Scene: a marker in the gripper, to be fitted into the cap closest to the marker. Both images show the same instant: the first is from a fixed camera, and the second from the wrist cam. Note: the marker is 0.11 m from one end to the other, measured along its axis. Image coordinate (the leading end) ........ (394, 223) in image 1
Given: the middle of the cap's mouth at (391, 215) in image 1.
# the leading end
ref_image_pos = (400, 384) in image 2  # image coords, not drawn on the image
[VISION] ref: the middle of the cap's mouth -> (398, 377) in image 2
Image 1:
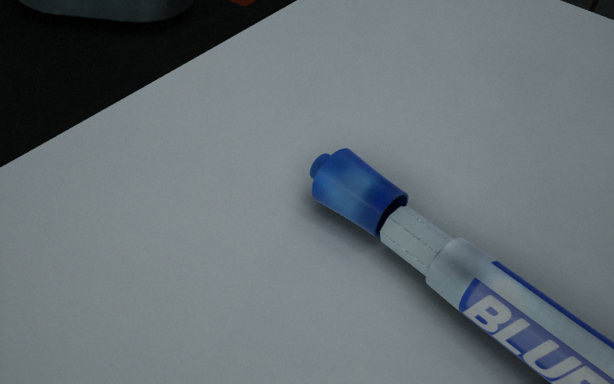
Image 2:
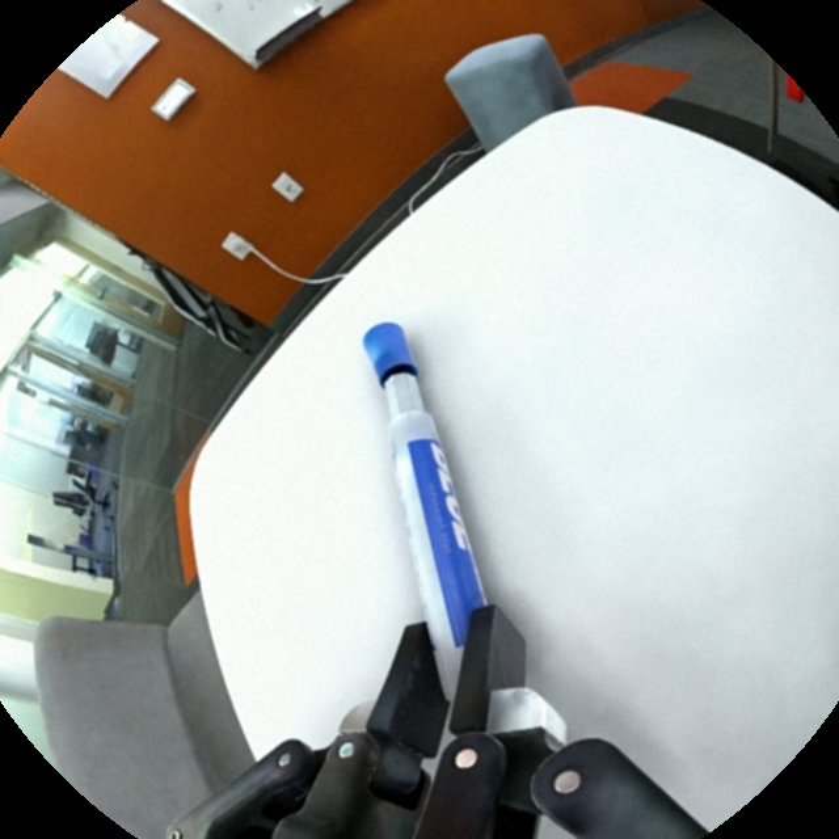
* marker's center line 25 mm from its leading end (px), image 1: (462, 274)
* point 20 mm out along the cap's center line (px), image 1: (447, 254)
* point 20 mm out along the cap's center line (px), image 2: (414, 417)
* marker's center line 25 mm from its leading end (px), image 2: (413, 438)
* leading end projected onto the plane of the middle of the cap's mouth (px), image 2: (399, 380)
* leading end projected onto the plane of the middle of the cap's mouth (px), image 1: (388, 219)

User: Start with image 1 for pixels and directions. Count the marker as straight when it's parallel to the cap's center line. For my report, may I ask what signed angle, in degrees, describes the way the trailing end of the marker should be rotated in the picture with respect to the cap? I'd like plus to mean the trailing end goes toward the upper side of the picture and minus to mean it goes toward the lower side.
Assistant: +1.7°

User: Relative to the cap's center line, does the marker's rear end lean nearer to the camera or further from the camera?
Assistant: nearer

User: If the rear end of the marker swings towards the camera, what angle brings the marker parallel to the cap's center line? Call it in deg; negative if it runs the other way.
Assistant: -5.9
